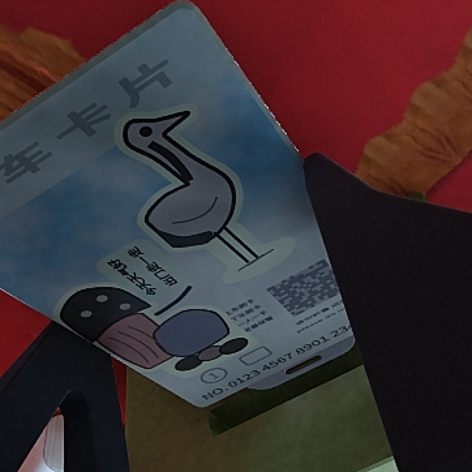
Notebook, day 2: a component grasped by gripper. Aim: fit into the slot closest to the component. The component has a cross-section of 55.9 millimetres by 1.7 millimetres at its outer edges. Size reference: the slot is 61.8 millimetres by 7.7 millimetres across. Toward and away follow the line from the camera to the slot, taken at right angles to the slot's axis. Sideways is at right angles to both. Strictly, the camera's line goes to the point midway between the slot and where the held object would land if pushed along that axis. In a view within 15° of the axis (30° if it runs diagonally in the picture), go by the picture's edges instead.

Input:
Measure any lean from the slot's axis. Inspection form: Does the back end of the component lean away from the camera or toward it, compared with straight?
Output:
The back end leans 8° toward the camera.
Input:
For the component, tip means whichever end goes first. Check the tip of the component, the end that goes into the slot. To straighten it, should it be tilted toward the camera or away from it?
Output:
Toward the camera
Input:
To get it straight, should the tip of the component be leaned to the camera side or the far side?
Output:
Lean it 8° to the camera side.
